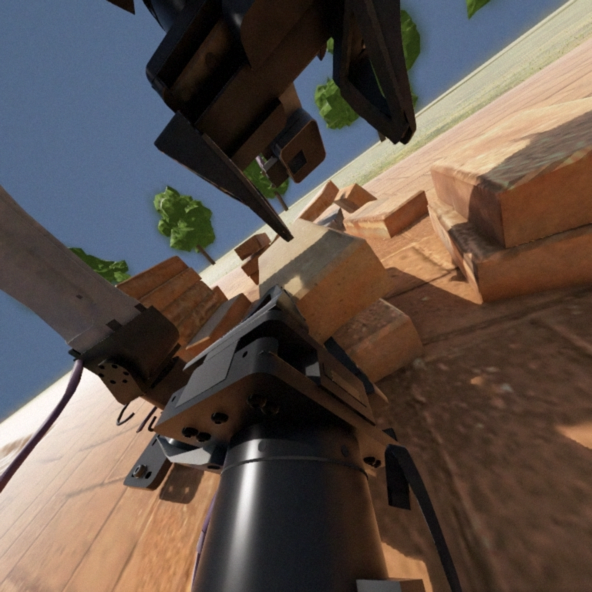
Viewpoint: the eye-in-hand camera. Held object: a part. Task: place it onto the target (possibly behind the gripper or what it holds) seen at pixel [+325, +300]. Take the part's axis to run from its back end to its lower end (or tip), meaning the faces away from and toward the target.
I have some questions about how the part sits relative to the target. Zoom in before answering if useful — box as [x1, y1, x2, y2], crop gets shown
[240, 210, 500, 470]
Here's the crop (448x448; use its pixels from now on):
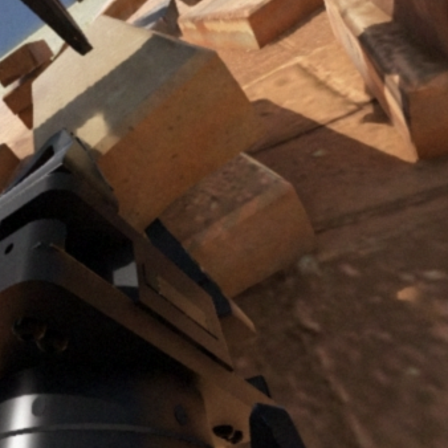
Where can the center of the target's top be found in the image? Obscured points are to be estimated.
(146, 155)
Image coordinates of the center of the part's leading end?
(125, 122)
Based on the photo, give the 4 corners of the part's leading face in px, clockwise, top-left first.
(64, 118), (135, 52), (271, 130), (104, 263)
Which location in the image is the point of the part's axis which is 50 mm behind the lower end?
(79, 73)
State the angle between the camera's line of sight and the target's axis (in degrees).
60.7°
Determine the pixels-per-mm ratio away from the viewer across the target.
0.6
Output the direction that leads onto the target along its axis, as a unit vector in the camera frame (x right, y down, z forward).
[0.55, 0.74, 0.39]
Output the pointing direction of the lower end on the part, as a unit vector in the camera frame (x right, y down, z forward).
[0.65, 0.61, 0.45]
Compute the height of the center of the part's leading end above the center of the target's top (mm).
33.4 mm
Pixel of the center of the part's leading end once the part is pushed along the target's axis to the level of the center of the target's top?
(147, 154)
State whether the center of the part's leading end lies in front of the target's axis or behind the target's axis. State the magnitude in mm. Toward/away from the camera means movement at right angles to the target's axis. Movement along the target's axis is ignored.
behind, 0.6 mm
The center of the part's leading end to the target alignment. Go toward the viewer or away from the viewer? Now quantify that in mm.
toward, 0.6 mm
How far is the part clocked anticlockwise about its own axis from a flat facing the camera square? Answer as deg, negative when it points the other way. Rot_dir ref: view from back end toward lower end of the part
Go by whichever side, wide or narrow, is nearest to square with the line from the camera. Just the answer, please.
-3.2
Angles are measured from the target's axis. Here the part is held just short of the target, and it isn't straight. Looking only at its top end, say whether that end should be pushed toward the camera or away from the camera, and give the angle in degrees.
Away from the camera, 5.3°
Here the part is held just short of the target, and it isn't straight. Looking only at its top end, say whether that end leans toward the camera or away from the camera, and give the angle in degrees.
Toward the camera, 5.3°
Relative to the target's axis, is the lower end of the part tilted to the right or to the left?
right
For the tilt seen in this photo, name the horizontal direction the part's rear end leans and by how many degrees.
Left, 8.4°
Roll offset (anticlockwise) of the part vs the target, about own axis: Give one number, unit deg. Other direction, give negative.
-0.8
